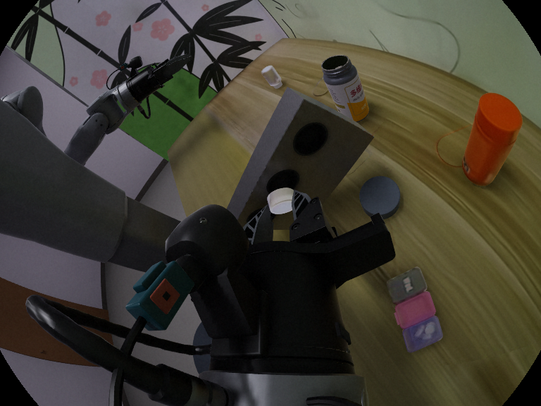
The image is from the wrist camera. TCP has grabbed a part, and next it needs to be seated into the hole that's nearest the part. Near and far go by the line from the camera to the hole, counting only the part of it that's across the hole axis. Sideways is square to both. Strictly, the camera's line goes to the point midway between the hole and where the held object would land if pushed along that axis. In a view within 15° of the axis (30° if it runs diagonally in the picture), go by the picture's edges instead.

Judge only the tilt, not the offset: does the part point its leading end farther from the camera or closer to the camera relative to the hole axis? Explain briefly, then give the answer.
If it were straight, the part would be seen about 52° from end-on
It's seen about 61° from end-on
Its back end leans 61 - 52 = 9° farther from the camera, so its leading end points closer to the camera
So: closer
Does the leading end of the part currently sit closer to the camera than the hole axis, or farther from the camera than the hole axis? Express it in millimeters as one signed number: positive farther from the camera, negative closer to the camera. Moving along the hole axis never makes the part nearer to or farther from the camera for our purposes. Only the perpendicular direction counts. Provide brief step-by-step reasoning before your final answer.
Leading end at (280, 195), hole at (283, 183)
Gap along the axis ≈ 5.1 mm
Pushed straight in, it lands at (278, 191)
Its miss has a component of 5.0 px farther from the camera
Scale that way ≈ 0.65 px/mm
Offset = 5.0 / 0.65 = 7.7 mm
So: +7.7
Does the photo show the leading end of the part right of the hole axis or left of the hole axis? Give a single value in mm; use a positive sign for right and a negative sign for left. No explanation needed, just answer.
-8.0
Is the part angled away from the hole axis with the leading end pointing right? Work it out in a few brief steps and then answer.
Leading end at (280, 195)
10 mm back along its center line: (283, 204)
If it were straight, that would be at (284, 202)
The difference has a component of 1.7 px left
At about 1.05 px/mm, that's 1.7 / 1.05 = 1.6 mm
Its back end leans asin(1.6 / 10) = 9° that way, so its leading end points right
So: yes
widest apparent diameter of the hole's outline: 32 px
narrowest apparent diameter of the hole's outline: 21 px
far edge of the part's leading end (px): (284, 200)
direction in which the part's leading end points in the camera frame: [-0.24, -0.86, 0.46]
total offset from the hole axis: 11.1 mm
